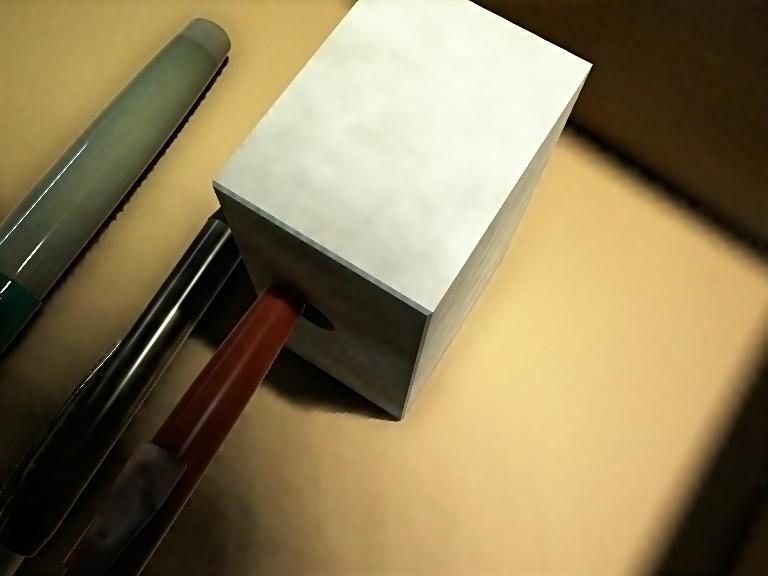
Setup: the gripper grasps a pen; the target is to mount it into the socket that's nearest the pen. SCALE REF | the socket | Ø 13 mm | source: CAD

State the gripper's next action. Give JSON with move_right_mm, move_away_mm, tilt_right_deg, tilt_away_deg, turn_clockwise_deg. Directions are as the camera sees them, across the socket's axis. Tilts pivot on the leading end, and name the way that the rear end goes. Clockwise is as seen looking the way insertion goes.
{"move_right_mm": 4.6, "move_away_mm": 6.1, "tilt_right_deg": -2, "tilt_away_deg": 4, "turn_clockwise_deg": 0}
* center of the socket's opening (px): [306, 311]
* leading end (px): [288, 294]
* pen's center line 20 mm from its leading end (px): [225, 386]
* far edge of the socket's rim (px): [302, 316]
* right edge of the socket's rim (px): [334, 330]
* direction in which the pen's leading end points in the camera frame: [0.49, -0.79, 0.37]
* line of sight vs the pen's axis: 73°
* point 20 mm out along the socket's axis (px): [244, 398]

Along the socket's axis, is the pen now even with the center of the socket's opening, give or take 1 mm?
yes
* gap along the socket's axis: 0.8 mm
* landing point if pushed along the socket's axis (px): [290, 290]
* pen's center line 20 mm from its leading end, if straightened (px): [222, 385]
